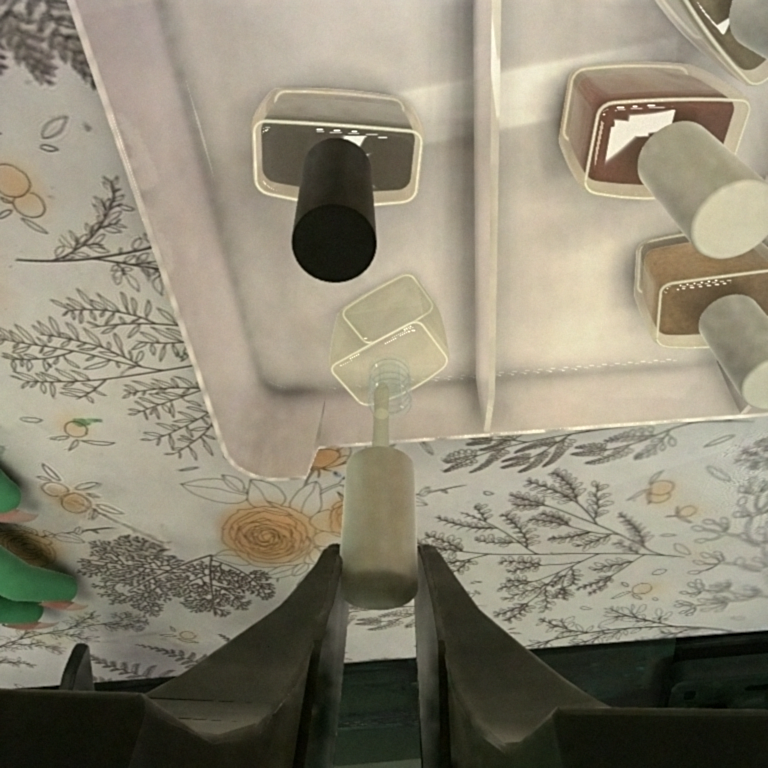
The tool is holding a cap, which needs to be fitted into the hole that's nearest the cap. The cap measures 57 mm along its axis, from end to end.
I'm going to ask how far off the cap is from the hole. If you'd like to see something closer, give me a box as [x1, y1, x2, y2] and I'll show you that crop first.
[270, 320, 450, 500]
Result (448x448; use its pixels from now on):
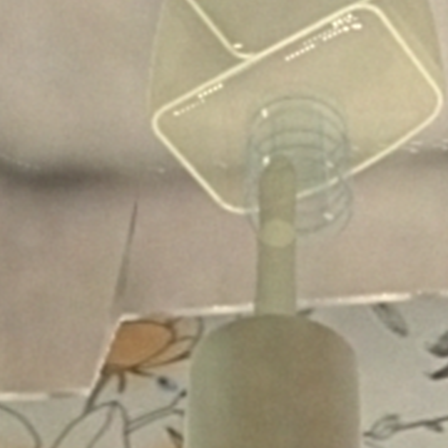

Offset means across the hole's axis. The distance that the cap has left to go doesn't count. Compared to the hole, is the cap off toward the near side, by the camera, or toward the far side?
Toward the near side, 7.3 mm.

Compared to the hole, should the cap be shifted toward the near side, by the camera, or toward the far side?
Toward the far side, 7.3 mm.

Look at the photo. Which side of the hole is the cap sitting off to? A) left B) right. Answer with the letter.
A

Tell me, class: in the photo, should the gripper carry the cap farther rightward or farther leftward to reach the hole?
It should carry it farther rightward.

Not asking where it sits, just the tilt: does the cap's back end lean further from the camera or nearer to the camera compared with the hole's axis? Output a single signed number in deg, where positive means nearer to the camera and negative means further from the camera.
-4.3

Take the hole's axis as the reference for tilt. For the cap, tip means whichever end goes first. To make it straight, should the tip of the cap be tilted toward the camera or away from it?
The tip should be tilted 4.3° away from the camera.

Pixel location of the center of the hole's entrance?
(299, 213)

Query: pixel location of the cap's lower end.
(278, 162)

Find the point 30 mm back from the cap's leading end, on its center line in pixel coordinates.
(273, 395)

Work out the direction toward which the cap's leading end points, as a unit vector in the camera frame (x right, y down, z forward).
[0.01, -0.69, 0.73]

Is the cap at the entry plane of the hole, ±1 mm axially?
yes

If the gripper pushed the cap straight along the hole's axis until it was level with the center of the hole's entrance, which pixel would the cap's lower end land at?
(278, 159)

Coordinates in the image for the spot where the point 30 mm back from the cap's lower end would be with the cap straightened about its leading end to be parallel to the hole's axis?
(280, 378)
